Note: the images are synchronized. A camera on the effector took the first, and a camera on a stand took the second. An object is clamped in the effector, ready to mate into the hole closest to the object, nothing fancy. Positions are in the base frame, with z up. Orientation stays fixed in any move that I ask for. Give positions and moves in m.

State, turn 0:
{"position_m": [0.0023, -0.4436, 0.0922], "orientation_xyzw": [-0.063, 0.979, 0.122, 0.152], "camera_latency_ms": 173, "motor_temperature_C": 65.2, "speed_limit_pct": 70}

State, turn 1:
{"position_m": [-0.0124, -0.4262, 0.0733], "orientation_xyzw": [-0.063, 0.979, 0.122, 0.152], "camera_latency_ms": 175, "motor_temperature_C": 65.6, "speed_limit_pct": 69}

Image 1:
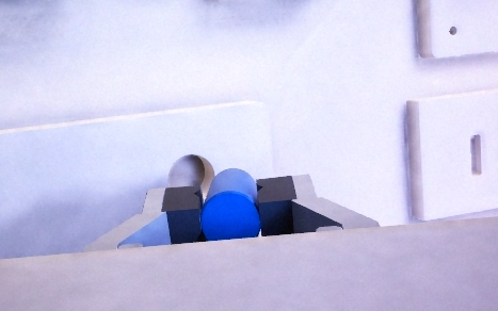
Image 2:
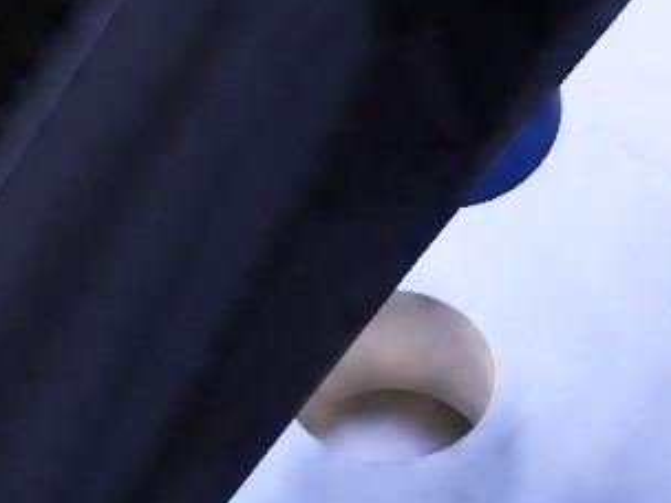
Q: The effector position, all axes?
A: [-0.0124, -0.4262, 0.0733]

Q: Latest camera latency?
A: 175 ms

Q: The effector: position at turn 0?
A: [0.0023, -0.4436, 0.0922]

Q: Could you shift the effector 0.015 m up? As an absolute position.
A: [-0.0124, -0.4262, 0.0883]
